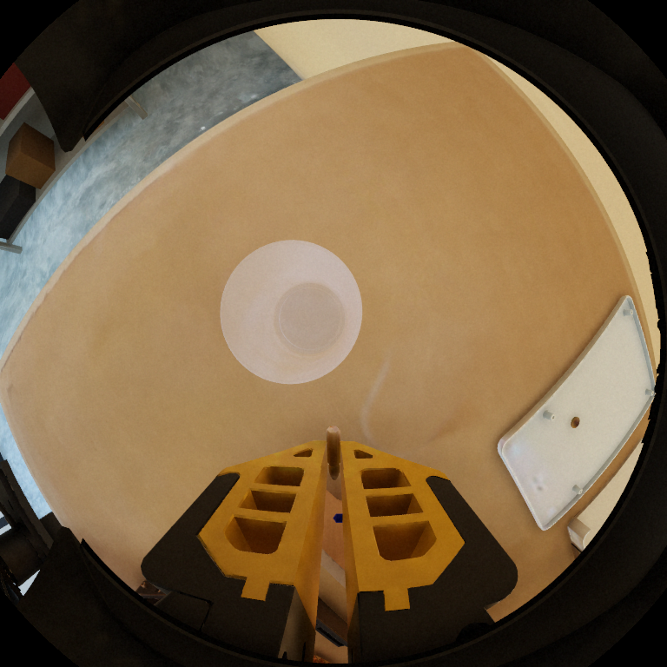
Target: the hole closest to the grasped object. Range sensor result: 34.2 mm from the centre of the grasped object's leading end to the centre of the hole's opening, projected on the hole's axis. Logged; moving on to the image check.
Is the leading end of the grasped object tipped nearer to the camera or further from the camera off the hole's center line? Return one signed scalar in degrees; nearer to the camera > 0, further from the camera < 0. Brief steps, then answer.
Leading end at (334, 478)
20 mm back along its center line: (333, 440)
If it were straight, that would be at (334, 440)
The difference has a component of 0.8 px nearer to the camera
At about 2.11 px/mm, that's 0.8 / 2.11 = 0.4 mm
Its tail end leans asin(0.4 / 20) = 1° that way, so its leading end points further from the camera
So: -1

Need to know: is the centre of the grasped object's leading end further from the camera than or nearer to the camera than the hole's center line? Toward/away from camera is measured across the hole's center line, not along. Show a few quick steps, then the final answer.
Leading end at (334, 478), hole at (339, 518)
Gap along the axis ≈ 34.2 mm
Pushed straight in, it lands at (334, 523)
Its miss has a component of 5.7 px nearer to the camera
Scale that way ≈ 1.8 px/mm
Offset = 5.7 / 1.8 = 3.2 mm
So: nearer

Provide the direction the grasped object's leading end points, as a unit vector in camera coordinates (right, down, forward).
[0.02, 0.92, 0.40]
